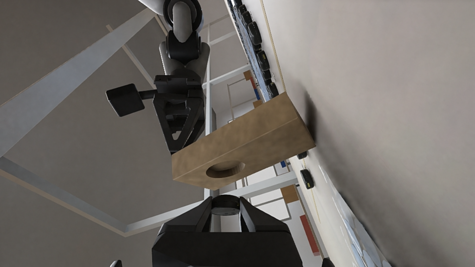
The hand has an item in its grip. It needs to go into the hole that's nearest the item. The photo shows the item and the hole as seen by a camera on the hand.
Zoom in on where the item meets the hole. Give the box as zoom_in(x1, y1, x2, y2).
zoom_in(170, 130, 270, 230)
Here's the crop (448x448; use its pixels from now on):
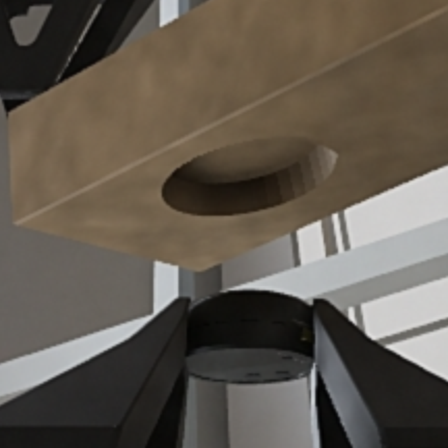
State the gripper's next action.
Swing the item's tail end 11 degrees right, pivoting on its leading end. Shift the item 5.0 mm right and 20.2 mm towards the camera. Then push it straight in.
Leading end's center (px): (249, 303)
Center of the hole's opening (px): (250, 179)
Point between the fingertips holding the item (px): (251, 325)
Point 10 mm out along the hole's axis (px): (260, 226)
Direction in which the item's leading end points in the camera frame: [-0.02, -0.82, 0.57]
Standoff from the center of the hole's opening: 18.1 mm
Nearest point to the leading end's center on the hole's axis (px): (268, 267)
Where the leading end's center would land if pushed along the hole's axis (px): (234, 220)
